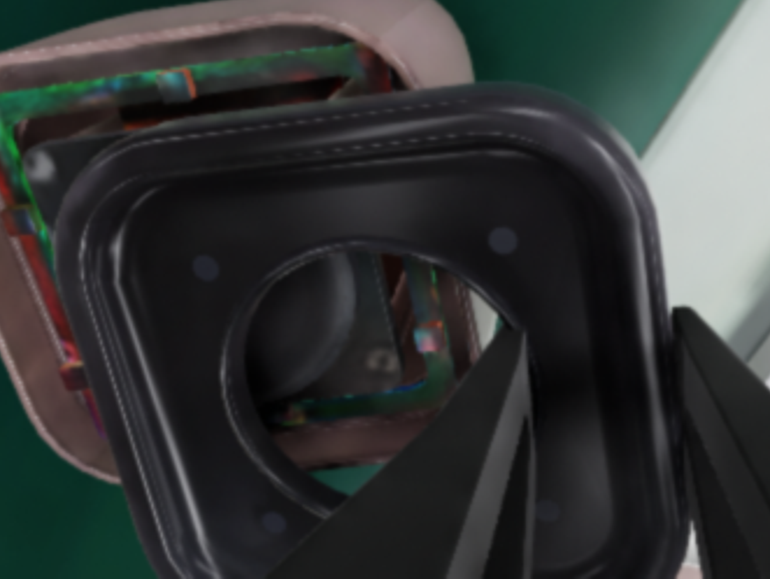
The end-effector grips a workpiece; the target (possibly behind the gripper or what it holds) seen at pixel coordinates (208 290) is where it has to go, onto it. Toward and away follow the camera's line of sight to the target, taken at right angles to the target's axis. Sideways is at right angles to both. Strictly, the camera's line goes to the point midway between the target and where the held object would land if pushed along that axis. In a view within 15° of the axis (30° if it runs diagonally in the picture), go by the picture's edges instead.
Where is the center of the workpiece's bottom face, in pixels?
[389, 374]

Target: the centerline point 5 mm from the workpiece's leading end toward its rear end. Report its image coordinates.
[379, 393]

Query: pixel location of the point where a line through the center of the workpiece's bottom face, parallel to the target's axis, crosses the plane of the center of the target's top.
[397, 350]

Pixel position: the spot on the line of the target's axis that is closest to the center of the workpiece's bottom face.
[189, 311]

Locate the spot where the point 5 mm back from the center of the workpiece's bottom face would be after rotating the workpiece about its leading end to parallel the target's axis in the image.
[382, 395]

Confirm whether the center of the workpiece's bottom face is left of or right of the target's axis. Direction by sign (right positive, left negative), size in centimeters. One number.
3.1

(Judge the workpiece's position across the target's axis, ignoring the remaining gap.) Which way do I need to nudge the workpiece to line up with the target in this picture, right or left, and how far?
Left, 31 mm

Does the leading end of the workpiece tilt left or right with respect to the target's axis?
right

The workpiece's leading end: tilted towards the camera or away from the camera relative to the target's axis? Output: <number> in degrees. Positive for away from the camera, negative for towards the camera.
0.4
